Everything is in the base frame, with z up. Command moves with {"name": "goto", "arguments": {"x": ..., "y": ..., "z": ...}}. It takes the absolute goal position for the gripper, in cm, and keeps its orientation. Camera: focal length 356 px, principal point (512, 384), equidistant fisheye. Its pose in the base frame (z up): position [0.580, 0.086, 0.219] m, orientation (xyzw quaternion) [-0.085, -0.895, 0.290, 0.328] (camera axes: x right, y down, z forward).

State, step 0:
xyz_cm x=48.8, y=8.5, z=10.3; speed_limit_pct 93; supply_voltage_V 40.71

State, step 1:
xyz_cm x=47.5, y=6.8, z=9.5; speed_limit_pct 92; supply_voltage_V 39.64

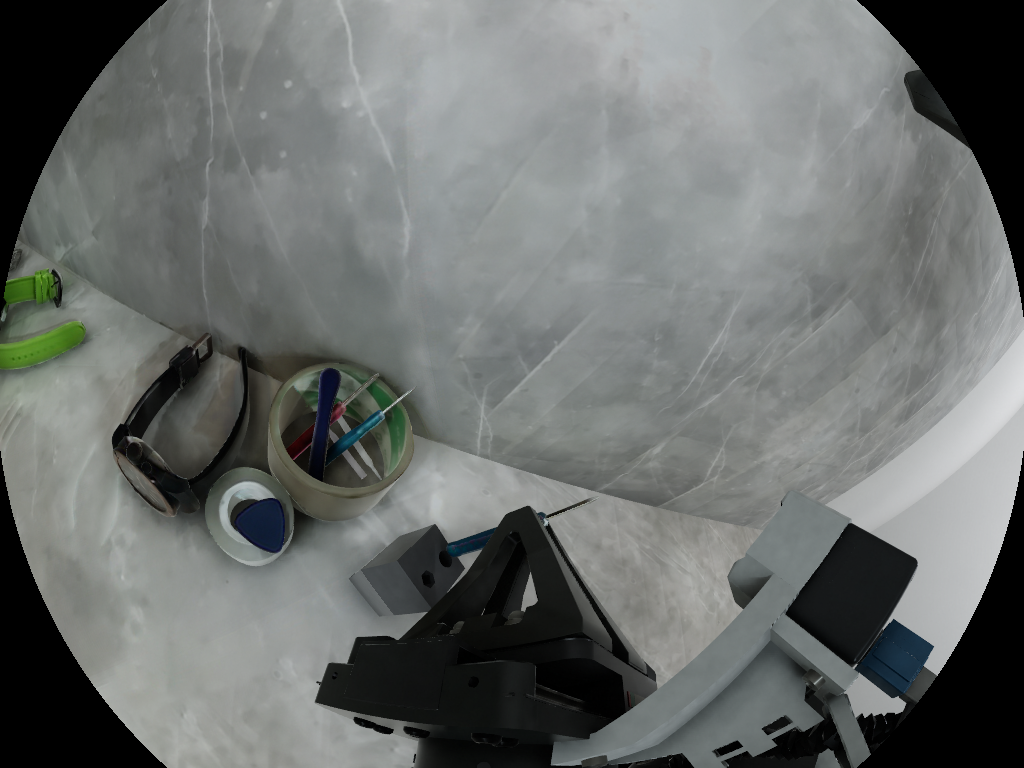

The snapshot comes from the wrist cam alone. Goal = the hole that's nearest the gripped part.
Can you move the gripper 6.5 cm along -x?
{"name": "goto", "arguments": {"x": 41.0, "y": 6.8, "z": 9.5}}
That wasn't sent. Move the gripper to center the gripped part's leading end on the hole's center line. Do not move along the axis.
{"name": "goto", "arguments": {"x": 47.8, "y": 7.2, "z": 9.6}}
